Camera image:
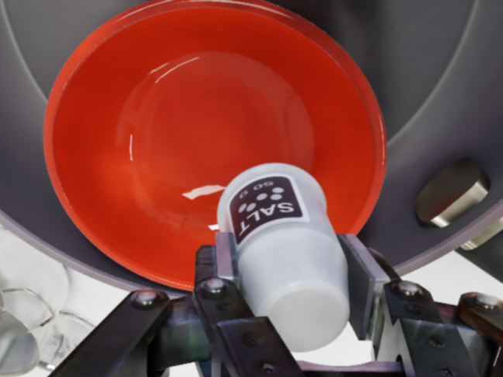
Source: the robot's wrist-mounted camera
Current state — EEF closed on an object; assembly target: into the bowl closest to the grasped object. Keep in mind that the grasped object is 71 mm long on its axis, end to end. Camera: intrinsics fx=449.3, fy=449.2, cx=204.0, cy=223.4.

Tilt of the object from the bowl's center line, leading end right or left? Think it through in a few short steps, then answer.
Leading end at [270, 212]
50 mm back along its center line: [291, 280]
If it were straight, that would be at [272, 298]
The difference has a component of 16.2 px right
At about 2.98 px/mm, that's 16.2 / 2.98 = 5.4 mm
Its back end leans asin(5.4 / 50) = 6° that way, so its leading end points left
Answer: Left
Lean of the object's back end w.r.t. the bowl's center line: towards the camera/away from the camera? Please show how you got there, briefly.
Leading end at [270, 212]
50 mm back along its center line: [291, 280]
If it were straight, that would be at [272, 298]
The difference has a component of 18.2 px towards the camera
At about 2.08 px/mm, that's 18.2 / 2.08 = 8.8 mm
Its back end leans asin(8.8 / 50) = 10° that way, so its leading end points away from the camera
Answer: Towards
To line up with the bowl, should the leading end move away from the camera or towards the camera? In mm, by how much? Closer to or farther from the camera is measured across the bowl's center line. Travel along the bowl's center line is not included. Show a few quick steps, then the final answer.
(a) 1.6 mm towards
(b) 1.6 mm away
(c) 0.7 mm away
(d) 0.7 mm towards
Leading end at [270, 212], bowl at [209, 178]
Gap along the axis ≈ 25.7 mm
Pushed straight in, it lands at [270, 180]
Its miss has a component of 2.9 px towards the camera
Scale that way ≈ 1.77 px/mm
Offset = 2.9 / 1.77 = 1.6 mm
Answer: b
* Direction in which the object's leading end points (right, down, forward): [-0.01, -0.47, 0.88]
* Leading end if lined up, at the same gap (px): [203, 210]
